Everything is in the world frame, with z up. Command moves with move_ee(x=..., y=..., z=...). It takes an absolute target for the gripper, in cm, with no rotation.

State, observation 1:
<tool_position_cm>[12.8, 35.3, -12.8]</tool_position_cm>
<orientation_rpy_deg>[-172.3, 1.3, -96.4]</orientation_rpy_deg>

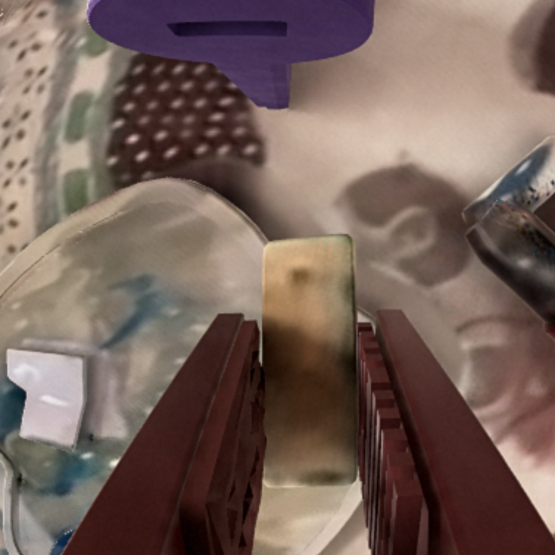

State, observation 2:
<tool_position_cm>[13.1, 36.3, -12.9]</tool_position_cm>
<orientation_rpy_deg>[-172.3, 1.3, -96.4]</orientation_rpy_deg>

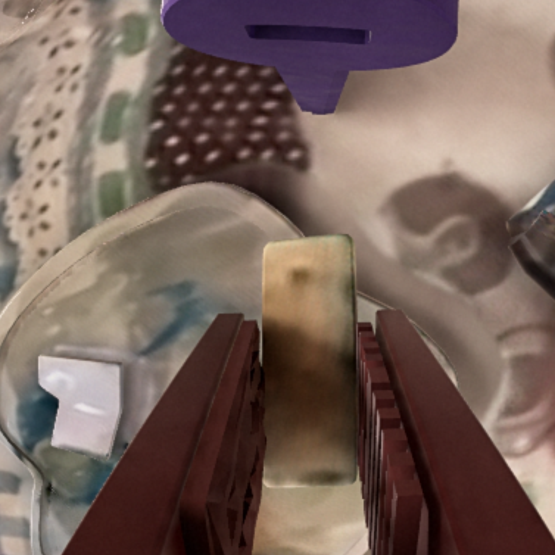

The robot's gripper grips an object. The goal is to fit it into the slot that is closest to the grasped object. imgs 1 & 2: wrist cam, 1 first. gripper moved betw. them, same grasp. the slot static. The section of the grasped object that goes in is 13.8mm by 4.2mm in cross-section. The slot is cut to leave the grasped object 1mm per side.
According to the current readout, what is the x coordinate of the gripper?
13.1
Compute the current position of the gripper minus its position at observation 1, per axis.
[0.3, 1.0, -0.1]
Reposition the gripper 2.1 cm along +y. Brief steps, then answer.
Now at [13.1, 36.3, -12.9]
Move by [0.0, 2.1, 0.0]
x: 13.1 + 0.0 = 13.1
y: 36.3 + 2.1 = 38.4
z: -12.9 + 0.0 = -12.9
Final answer: move_ee(x=13.1, y=38.4, z=-12.9)
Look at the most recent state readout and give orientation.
[-172.3, 1.3, -96.4]
